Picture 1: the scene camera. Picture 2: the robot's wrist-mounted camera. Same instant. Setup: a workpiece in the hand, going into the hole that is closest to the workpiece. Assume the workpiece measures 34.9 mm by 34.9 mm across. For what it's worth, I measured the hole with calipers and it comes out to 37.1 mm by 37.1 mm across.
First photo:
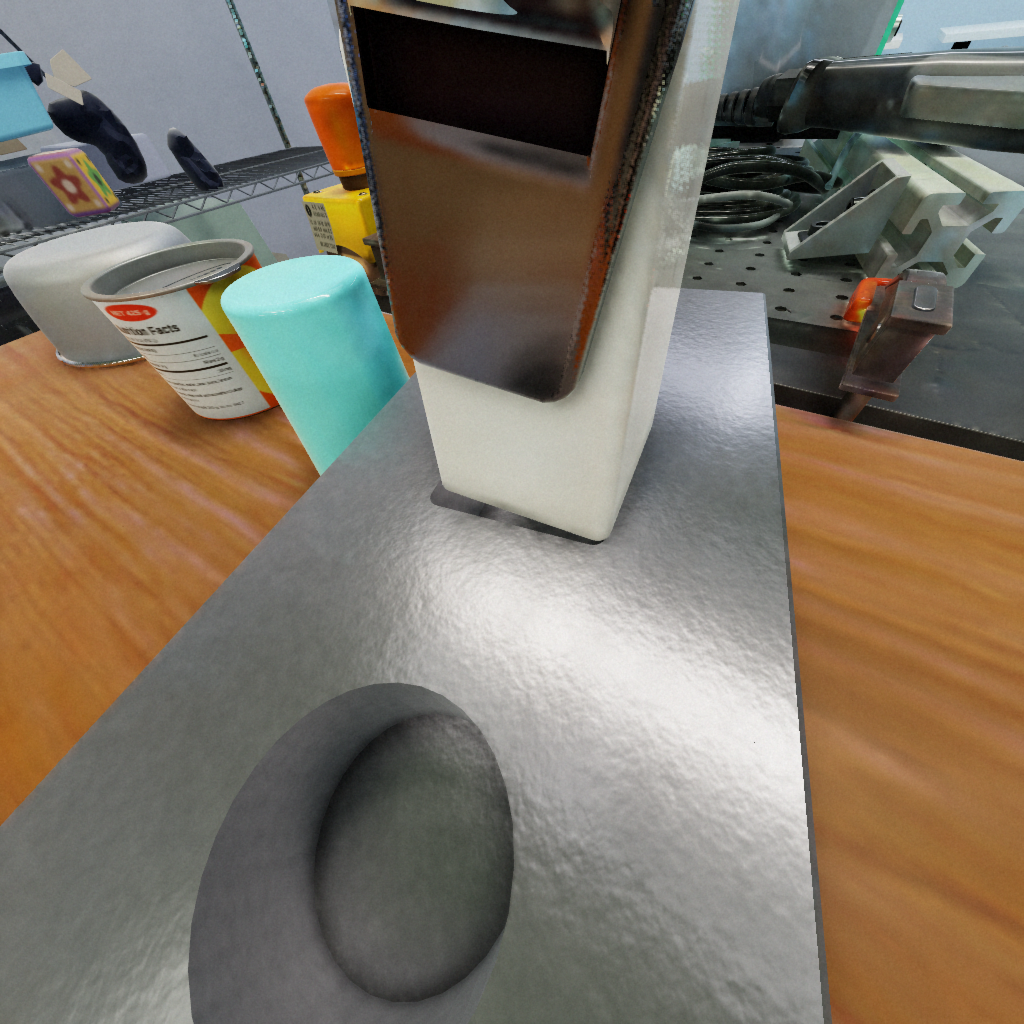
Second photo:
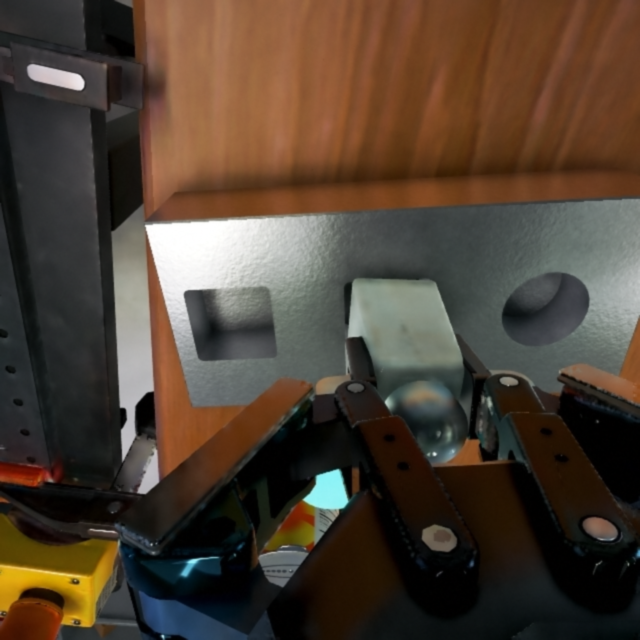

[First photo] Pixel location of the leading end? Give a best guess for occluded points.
(550, 455)
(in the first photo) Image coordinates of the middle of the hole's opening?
(537, 459)
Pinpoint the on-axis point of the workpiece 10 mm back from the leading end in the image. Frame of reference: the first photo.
(550, 418)
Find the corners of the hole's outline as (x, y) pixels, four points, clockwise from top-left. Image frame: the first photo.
(492, 399), (635, 421), (603, 548), (425, 502)
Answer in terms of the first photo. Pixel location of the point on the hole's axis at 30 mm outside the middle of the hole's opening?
(532, 322)
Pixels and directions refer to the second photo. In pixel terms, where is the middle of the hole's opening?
(387, 318)
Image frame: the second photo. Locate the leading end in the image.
(389, 314)
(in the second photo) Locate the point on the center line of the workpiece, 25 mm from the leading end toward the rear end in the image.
(399, 346)
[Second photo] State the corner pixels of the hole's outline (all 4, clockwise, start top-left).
(343, 282), (432, 278), (426, 351), (346, 354)
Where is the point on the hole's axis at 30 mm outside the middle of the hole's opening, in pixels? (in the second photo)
(396, 357)
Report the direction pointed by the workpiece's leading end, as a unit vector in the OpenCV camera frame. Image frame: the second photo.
[-0.02, -0.50, 0.86]
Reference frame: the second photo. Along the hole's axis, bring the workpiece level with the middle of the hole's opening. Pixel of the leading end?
(388, 311)
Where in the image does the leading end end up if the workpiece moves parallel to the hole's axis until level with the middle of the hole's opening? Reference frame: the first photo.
(550, 464)
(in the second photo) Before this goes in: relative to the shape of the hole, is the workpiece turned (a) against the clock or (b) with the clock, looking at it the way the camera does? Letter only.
b
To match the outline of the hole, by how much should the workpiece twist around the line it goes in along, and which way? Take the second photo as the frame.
Anticlockwise, 6°.
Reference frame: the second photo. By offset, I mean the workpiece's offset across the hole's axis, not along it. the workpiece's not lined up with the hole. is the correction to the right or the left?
to the left
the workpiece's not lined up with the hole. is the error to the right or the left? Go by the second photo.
to the right
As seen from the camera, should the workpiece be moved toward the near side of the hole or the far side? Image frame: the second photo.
far
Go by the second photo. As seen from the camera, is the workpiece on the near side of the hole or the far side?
near
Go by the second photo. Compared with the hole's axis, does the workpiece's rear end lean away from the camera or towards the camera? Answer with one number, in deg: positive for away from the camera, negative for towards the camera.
0
